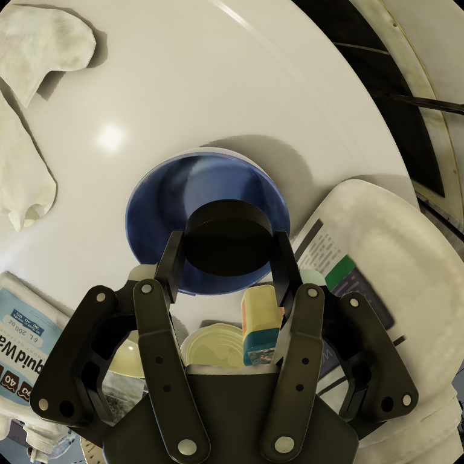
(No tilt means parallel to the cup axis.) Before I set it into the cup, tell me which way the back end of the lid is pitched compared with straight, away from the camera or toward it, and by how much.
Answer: Away from the camera by 14°
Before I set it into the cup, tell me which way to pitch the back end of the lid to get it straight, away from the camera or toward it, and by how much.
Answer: Toward the camera by 14°
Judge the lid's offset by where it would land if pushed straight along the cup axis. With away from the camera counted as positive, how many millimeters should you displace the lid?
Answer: 8.4 mm
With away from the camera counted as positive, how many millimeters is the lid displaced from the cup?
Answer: -8.4 mm
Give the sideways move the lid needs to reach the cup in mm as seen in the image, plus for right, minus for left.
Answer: -13.5 mm
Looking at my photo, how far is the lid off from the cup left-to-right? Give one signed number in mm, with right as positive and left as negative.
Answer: +13.5 mm
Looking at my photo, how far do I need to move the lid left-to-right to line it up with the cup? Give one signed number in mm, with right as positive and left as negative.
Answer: -13.5 mm
